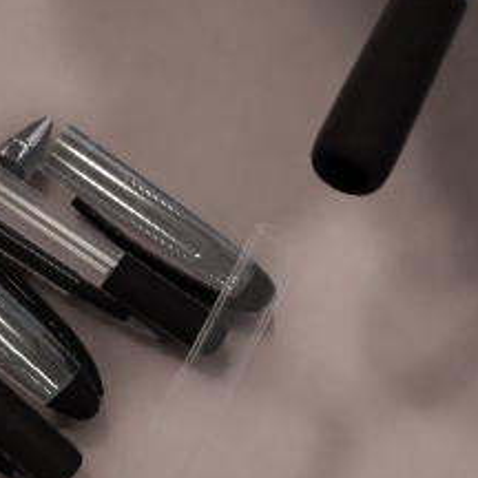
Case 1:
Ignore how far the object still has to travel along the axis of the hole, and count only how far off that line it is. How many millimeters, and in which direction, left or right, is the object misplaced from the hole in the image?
3 mm, left
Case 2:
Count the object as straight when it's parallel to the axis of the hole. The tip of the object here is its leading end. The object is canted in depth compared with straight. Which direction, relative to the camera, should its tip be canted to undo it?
Away from the camera
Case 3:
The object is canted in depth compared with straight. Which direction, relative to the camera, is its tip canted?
Toward the camera
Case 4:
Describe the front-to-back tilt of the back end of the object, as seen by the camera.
Leaning away from the camera
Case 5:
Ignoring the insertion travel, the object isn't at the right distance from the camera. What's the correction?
Move it farther from the camera.
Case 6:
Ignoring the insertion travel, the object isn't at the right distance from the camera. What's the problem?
It's too close to the camera.
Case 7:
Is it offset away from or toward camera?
Toward
